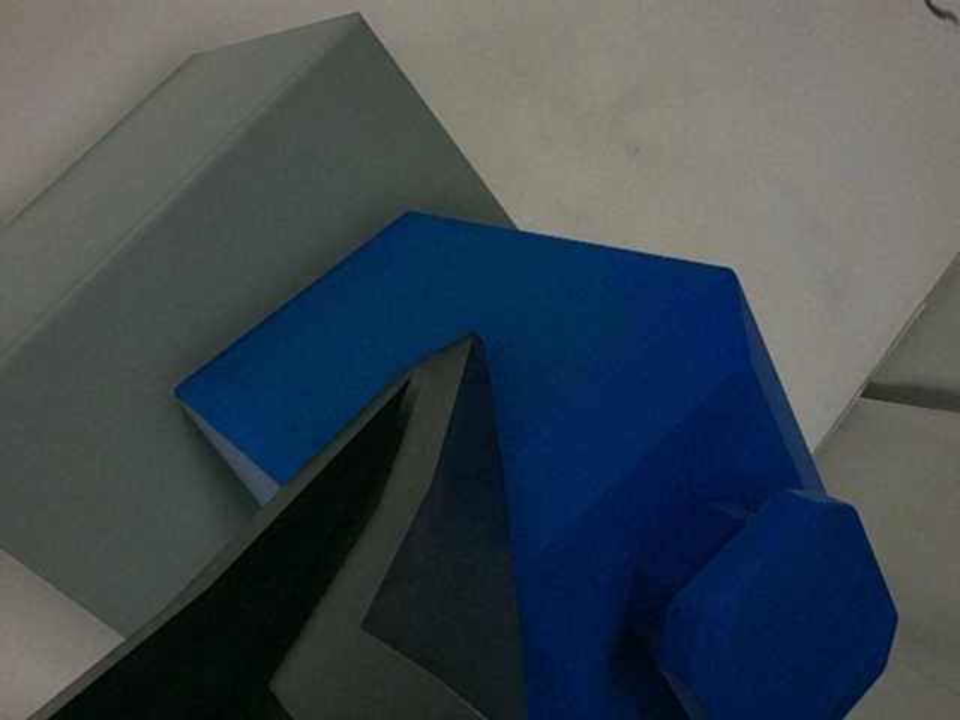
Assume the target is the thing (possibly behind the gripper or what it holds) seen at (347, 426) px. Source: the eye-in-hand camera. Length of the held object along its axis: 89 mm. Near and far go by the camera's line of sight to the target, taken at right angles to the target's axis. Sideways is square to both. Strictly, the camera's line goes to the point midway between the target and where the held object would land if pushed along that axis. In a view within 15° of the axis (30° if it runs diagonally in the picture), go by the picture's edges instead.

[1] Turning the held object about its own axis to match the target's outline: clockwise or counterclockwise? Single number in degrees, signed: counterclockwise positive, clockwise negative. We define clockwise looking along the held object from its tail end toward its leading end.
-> 9

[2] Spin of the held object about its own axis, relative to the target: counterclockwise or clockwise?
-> clockwise

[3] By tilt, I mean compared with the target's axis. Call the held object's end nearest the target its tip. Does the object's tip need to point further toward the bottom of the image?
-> Yes

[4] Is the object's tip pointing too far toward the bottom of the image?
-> No

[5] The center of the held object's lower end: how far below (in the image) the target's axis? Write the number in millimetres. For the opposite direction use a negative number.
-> -4

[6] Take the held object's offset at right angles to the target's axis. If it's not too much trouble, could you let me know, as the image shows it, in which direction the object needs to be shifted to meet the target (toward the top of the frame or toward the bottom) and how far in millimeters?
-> Toward the bottom of the frame, 4 mm

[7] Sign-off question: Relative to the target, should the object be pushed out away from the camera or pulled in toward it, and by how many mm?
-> In toward the camera, 1 mm

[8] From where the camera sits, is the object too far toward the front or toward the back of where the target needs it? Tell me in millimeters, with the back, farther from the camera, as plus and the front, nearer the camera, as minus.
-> +1 mm

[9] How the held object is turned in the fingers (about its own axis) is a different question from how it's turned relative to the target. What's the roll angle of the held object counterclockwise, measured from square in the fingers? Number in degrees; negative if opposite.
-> -10

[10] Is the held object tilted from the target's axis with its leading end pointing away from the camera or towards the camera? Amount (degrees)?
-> away, 1°

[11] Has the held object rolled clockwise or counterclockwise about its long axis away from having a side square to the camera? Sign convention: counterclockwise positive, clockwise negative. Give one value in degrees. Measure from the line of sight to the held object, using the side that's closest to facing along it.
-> -24
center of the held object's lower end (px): (370, 405)
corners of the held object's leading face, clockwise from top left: (169, 389), (410, 207), (532, 418), (331, 595)
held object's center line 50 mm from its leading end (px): (550, 507)
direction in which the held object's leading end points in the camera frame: [-0.52, -0.20, 0.83]
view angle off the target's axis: 29°
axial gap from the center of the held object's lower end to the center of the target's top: 2 mm
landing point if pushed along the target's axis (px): (365, 403)
